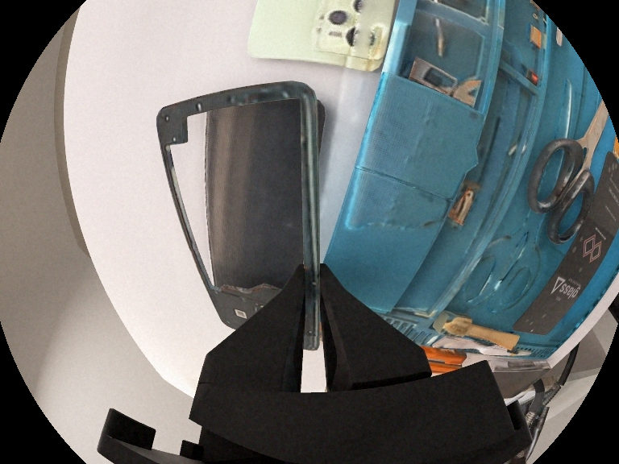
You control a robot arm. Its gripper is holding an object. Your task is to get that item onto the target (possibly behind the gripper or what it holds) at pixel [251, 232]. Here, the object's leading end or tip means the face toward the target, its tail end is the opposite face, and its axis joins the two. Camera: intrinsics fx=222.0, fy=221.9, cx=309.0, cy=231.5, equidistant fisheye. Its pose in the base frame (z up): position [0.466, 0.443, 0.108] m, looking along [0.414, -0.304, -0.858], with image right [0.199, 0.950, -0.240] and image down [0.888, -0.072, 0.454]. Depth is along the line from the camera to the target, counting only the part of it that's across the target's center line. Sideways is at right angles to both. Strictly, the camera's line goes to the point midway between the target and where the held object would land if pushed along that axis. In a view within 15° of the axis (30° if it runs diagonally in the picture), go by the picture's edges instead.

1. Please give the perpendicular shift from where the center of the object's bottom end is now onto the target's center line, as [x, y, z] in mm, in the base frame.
[-4.9, -3.8, 0.0]
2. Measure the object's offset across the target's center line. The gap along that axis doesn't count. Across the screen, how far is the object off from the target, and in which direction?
6.2 mm to the right
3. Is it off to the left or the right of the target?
right
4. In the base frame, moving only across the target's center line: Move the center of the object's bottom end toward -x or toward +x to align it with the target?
-x
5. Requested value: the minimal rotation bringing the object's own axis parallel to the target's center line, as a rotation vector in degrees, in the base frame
[-3, -4, 0]
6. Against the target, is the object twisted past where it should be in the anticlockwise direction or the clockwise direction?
anticlockwise
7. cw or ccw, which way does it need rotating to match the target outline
cw
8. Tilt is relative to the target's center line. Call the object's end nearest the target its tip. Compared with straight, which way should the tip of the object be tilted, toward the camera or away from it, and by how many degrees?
Away from the camera, 5°
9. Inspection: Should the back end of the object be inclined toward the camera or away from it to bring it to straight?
The back end should be inclined 5° toward the camera.
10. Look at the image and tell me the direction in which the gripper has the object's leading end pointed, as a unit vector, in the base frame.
[-0.06, 0.06, -1.00]
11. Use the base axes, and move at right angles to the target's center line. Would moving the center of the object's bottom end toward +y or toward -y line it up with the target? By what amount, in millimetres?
-y, 3.8 mm
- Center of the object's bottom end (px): [245, 255]
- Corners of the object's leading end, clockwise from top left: [159, 109], [317, 76], [319, 349], [225, 322]
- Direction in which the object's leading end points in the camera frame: [0.28, -0.51, 0.81]
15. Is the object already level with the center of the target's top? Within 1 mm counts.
No
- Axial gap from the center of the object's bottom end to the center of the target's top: 17.8 mm
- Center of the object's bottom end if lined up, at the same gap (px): [236, 247]
